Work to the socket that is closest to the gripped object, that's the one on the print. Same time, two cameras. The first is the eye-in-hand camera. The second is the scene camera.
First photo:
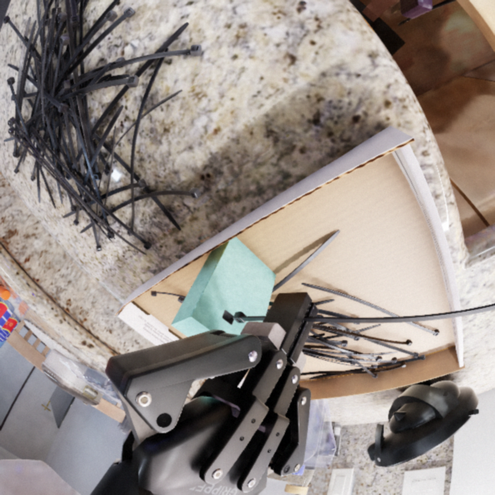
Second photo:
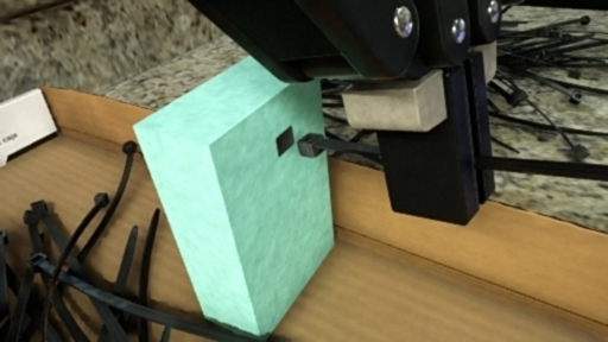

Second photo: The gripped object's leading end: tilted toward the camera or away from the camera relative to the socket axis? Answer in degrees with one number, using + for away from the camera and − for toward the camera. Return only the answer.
14

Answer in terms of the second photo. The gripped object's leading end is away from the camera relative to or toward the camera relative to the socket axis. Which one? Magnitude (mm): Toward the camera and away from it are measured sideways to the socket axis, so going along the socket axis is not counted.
2.1 mm toward

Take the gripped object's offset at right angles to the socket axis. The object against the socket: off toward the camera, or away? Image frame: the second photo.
toward the camera

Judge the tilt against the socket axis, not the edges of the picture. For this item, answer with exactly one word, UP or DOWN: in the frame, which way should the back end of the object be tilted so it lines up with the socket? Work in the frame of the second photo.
DOWN

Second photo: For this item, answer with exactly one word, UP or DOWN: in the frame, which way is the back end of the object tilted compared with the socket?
UP
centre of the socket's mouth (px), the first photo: (228, 317)
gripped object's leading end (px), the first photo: (236, 317)
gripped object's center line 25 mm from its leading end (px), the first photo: (263, 317)
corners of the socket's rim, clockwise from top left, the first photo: (225, 309), (234, 316), (231, 324), (222, 317)
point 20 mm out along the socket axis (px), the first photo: (247, 310)
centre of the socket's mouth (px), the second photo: (285, 141)
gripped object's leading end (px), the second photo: (303, 143)
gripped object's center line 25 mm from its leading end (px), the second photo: (366, 152)
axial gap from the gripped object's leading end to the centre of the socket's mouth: 8.2 mm
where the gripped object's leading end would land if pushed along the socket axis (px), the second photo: (282, 138)
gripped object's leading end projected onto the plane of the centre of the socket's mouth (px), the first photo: (229, 320)

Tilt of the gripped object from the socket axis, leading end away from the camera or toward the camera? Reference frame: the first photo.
away

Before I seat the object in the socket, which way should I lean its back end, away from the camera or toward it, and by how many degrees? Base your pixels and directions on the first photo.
Away from the camera, by 3 degrees.
